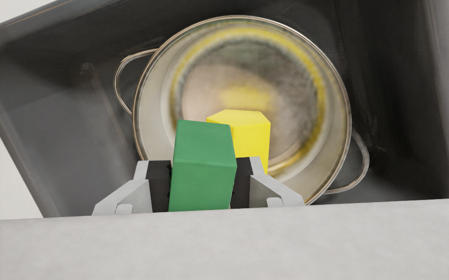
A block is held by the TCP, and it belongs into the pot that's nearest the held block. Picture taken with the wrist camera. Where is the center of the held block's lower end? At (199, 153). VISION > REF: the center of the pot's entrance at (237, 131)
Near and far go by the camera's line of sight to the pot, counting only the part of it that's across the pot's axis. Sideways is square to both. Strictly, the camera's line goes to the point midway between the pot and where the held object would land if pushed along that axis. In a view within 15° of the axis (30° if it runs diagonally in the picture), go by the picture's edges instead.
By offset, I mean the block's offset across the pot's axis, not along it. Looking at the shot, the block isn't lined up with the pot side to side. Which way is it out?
Left
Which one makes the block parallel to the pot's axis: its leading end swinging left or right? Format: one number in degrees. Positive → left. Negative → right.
-14.8
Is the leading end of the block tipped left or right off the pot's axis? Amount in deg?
14.8° left
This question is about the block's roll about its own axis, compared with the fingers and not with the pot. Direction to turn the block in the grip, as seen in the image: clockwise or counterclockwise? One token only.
counterclockwise
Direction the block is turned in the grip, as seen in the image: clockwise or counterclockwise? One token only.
clockwise
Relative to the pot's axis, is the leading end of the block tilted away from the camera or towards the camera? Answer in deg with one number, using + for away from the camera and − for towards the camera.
-3.0
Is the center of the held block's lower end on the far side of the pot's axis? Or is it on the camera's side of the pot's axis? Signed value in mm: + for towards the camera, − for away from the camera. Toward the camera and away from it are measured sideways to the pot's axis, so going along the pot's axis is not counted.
-12.2
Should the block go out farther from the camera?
No
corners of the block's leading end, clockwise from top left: (177, 118), (230, 123), (219, 185), (170, 181)
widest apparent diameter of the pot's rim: 210 px
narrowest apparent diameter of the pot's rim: 197 px
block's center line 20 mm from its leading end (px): (199, 175)
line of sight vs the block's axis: 30.8°
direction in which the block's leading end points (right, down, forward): [-0.07, -0.48, 0.87]
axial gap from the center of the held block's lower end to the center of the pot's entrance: 20.9 mm
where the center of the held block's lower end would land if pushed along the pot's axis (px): (207, 139)
